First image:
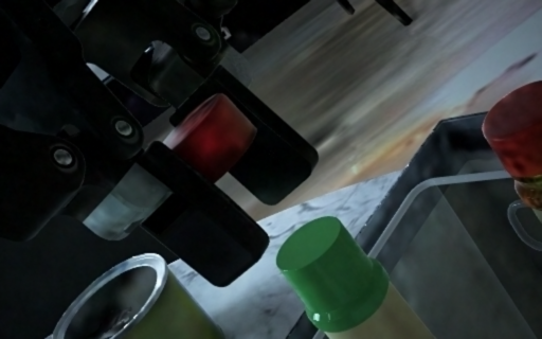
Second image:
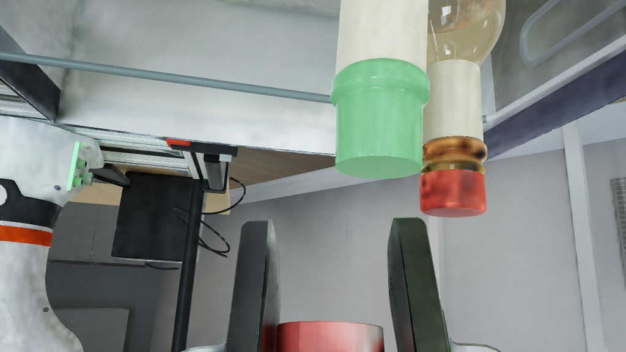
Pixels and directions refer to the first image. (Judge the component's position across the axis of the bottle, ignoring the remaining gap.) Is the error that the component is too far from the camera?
No
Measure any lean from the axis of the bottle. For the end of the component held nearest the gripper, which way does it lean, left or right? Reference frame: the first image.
left
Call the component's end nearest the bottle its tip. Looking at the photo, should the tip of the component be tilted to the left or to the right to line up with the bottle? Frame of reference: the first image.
To the left.
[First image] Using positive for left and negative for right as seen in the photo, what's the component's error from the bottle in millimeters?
+5.1 mm
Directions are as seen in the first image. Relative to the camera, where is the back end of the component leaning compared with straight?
Away from the camera
